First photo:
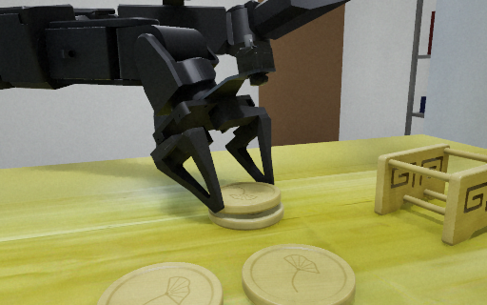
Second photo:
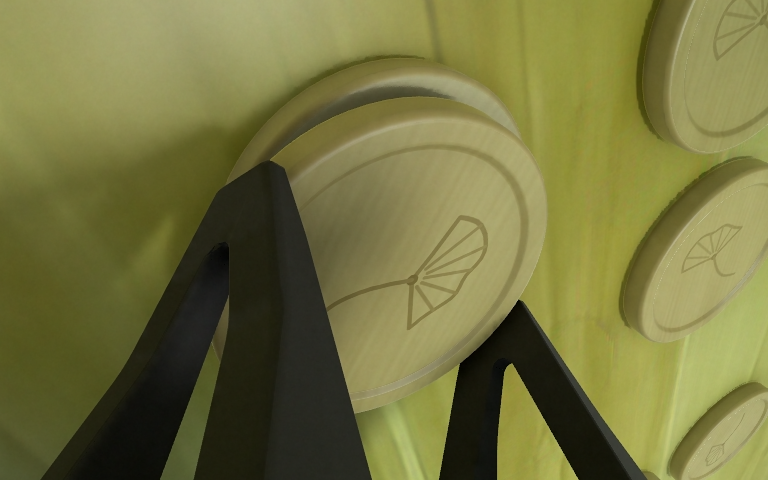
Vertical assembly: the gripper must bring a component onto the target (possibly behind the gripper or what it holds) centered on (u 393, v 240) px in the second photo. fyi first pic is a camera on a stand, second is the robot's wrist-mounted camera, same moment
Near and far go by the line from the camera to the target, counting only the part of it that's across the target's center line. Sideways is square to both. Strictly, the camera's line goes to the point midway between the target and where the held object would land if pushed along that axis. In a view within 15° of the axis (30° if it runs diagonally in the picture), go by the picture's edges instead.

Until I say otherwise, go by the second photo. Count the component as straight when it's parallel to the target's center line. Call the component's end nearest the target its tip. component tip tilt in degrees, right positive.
3
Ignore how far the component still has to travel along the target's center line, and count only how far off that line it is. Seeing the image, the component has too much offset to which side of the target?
The left
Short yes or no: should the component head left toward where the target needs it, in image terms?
No
